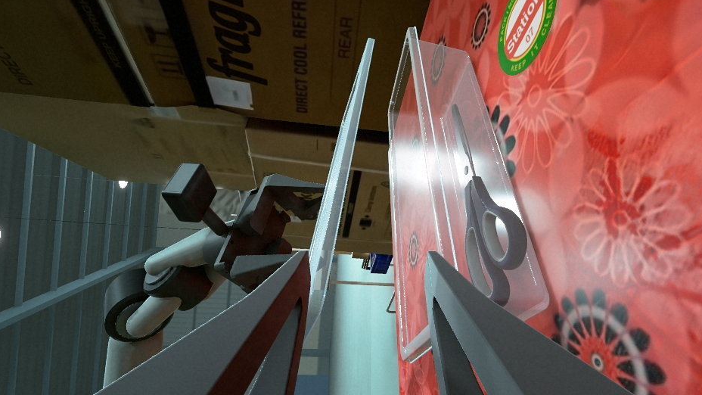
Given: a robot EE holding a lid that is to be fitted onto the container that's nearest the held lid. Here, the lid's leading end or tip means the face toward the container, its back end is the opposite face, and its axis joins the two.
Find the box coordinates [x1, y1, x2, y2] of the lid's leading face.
[289, 36, 375, 370]
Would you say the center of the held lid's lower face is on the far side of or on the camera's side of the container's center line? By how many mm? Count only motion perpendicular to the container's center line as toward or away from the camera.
Can't tell exactly from this view: probably between 5.0 mm to the camera's side and 12.0 mm to the far side. A closer look or another angle would help.
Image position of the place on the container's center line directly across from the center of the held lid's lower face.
[341, 162]
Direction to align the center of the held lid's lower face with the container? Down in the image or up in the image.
Up
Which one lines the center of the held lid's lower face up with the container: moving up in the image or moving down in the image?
Up
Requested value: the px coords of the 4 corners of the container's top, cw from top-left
[408, 23], [452, 319], [400, 363], [387, 111]
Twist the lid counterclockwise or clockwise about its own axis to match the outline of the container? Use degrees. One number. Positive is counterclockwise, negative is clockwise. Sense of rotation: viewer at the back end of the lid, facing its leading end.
-4
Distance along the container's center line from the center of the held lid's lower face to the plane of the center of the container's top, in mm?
54.7 mm
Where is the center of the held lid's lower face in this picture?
[340, 170]
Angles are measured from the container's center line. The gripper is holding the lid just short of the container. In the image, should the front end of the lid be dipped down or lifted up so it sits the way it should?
up
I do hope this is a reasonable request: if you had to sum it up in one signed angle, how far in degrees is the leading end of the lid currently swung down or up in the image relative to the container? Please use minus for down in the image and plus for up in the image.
-11°
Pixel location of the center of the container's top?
[405, 168]
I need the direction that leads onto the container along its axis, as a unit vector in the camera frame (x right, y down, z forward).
[0.99, 0.09, 0.12]
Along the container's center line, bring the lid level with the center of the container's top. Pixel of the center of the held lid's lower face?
[402, 176]
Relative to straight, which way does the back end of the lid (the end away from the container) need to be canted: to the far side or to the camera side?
Far side
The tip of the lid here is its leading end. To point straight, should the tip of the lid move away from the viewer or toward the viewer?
toward
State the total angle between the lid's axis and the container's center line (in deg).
11
